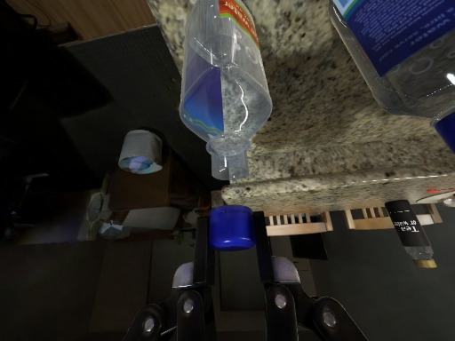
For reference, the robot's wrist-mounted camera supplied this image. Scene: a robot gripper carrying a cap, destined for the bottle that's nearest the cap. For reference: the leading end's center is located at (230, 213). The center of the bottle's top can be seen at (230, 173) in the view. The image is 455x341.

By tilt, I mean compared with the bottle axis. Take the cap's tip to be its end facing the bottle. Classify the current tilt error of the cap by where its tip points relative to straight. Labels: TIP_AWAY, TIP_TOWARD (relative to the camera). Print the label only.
TIP_AWAY
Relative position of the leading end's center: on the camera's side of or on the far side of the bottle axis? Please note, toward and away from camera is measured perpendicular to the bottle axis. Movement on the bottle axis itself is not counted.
far side
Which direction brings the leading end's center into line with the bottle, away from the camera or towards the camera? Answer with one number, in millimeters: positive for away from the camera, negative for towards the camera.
-14
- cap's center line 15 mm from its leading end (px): (232, 235)
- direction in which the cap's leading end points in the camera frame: [-0.04, -0.81, 0.58]
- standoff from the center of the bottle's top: 24 mm
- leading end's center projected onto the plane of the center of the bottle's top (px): (228, 181)
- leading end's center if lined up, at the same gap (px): (233, 209)
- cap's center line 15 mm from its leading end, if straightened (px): (232, 236)
